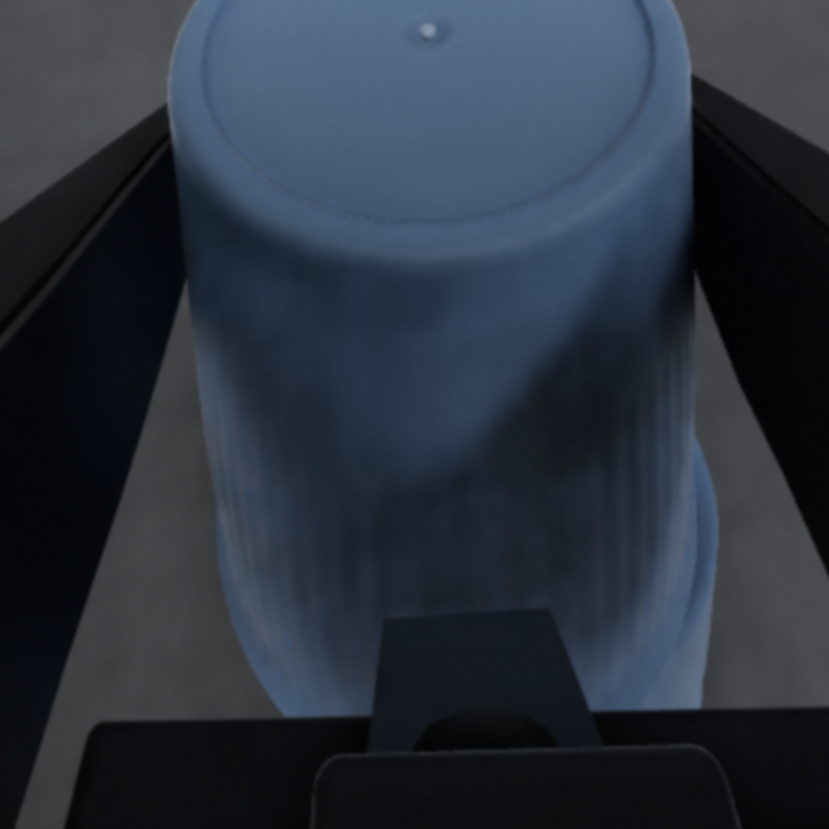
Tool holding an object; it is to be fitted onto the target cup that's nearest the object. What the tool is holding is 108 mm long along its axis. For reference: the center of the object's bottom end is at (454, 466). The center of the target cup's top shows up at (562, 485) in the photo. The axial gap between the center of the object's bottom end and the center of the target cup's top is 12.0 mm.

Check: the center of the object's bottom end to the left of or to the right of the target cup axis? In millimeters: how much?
left, 20.1 mm

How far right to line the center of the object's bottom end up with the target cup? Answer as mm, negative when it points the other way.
+20.1

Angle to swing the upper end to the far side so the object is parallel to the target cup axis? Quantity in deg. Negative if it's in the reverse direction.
-4

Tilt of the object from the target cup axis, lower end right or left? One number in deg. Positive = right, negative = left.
+1

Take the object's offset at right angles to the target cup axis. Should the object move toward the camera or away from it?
away
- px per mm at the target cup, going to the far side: 6.1
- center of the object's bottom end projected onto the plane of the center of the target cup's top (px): (455, 490)
